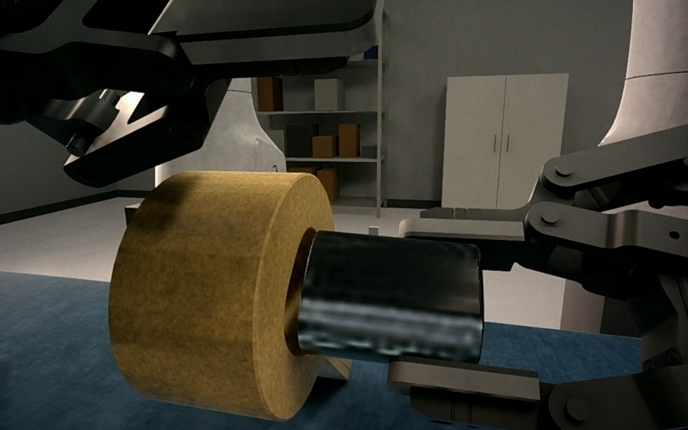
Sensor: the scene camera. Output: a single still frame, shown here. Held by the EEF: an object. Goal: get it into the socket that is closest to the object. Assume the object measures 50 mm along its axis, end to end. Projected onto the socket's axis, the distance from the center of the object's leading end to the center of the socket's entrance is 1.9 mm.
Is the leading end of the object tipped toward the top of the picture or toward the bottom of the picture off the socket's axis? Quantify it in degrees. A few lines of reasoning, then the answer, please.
Leading end at (313, 290)
30 mm back along its center line: (408, 300)
If it were straight, that would be at (408, 299)
The difference has a component of 1.8 px toward the bottom of the picture
At about 3.34 px/mm, that's 1.8 / 3.34 = 0.5 mm
Its tail end leans asin(0.5 / 30) = 1° that way, so its leading end points toward the top of the picture
=> Up, 1°

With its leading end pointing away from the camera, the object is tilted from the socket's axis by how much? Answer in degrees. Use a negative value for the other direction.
-5

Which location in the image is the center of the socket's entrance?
(307, 291)

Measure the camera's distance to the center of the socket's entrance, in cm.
13.3 cm

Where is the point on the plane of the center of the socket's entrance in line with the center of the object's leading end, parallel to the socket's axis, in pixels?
(307, 290)
